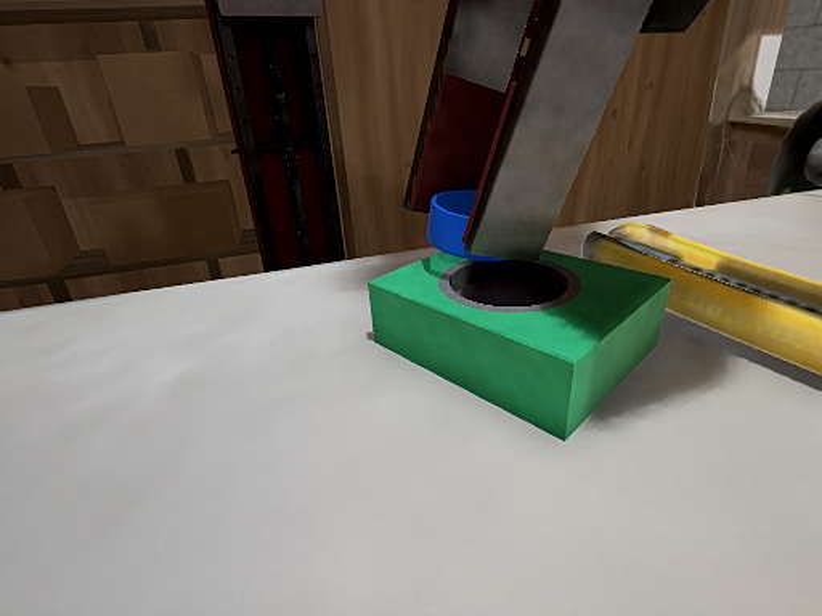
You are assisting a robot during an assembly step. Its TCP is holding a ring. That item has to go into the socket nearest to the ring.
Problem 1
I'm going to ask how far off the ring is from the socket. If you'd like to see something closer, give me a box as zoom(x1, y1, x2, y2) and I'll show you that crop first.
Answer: zoom(350, 130, 680, 460)
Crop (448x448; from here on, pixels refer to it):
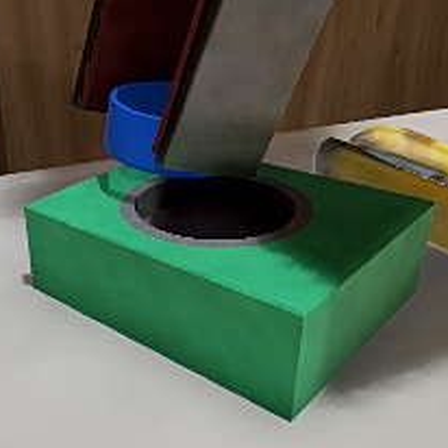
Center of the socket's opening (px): x=213, y=204
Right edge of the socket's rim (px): x=295, y=205
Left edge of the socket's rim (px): x=134, y=203
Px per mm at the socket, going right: 4.6
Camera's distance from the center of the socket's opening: 14.0 cm
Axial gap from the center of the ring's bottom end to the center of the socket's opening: 8.2 mm
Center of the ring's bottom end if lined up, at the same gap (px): x=214, y=169
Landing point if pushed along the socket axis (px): x=172, y=181
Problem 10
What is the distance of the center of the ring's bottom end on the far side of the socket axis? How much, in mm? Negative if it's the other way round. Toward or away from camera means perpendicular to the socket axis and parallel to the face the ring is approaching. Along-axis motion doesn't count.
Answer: 13.6
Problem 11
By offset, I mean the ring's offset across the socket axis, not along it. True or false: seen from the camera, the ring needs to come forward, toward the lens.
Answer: True
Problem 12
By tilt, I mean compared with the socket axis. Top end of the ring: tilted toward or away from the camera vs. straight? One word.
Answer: toward
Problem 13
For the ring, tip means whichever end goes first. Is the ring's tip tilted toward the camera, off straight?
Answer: No.
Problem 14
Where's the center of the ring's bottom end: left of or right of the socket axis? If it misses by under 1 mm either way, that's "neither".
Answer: Left
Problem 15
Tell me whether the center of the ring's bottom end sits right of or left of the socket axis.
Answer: Left
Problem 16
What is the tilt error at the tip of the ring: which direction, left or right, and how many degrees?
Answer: Left, 7°
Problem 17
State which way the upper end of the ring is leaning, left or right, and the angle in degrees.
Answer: Right, 7 degrees
